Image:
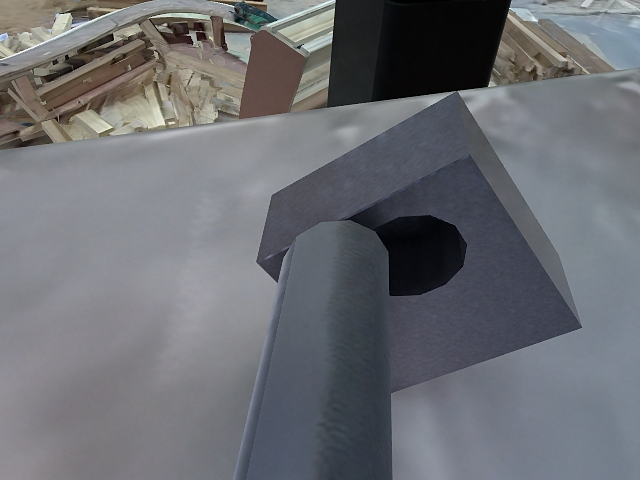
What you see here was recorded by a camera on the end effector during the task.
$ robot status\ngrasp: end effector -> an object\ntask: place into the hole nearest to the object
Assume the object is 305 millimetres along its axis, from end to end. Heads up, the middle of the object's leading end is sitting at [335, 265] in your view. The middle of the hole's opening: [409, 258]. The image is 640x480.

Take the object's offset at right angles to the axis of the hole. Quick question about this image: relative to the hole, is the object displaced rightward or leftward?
It's displaced leftward.
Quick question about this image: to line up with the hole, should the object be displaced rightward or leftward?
It should be displaced rightward.
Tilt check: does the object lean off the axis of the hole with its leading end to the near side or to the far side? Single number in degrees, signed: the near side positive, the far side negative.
-10
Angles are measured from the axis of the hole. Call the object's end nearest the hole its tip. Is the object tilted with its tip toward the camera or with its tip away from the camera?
It's tilted 10° with its tip away from the camera.
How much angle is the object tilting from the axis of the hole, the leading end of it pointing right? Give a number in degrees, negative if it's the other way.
-1
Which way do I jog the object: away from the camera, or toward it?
away
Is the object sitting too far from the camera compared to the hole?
No
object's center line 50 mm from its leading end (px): [326, 367]
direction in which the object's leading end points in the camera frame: [0.07, -0.51, 0.85]
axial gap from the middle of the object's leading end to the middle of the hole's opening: 7.4 mm
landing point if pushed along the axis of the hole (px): [336, 251]
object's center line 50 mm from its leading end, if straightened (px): [324, 388]
